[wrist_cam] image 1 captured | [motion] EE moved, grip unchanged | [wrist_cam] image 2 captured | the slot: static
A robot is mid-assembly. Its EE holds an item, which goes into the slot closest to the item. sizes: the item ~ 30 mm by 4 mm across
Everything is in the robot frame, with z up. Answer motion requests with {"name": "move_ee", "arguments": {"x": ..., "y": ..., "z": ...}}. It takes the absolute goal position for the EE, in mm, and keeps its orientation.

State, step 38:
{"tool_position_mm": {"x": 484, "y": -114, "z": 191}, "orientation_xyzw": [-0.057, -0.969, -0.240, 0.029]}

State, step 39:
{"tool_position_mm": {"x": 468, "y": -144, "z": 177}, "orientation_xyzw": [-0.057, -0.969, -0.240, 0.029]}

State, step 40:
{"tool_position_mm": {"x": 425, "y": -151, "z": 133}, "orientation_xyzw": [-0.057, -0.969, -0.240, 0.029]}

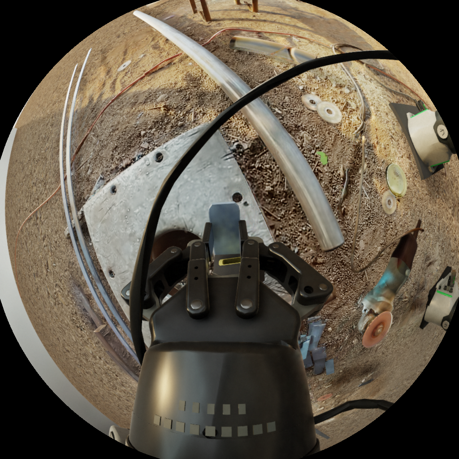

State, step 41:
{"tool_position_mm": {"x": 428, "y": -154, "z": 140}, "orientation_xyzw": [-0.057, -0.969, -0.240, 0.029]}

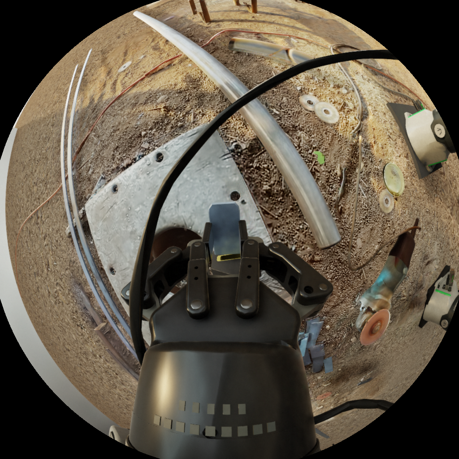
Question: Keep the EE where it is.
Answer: {"name": "move_ee", "arguments": {"x": 428, "y": -154, "z": 140}}
